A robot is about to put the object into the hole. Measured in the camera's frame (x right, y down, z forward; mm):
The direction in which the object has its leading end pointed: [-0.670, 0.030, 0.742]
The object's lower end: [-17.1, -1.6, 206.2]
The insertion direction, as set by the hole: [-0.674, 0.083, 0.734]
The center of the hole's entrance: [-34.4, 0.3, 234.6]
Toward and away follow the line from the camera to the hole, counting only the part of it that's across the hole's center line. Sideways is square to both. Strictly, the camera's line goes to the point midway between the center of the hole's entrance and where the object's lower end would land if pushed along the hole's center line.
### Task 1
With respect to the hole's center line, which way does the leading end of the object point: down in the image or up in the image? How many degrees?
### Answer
3° up
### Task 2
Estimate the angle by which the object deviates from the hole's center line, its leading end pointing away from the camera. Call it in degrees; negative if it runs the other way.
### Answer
1
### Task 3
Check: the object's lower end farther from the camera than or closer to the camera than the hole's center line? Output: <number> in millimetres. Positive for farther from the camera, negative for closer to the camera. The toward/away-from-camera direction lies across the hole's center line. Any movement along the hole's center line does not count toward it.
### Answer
-6.5
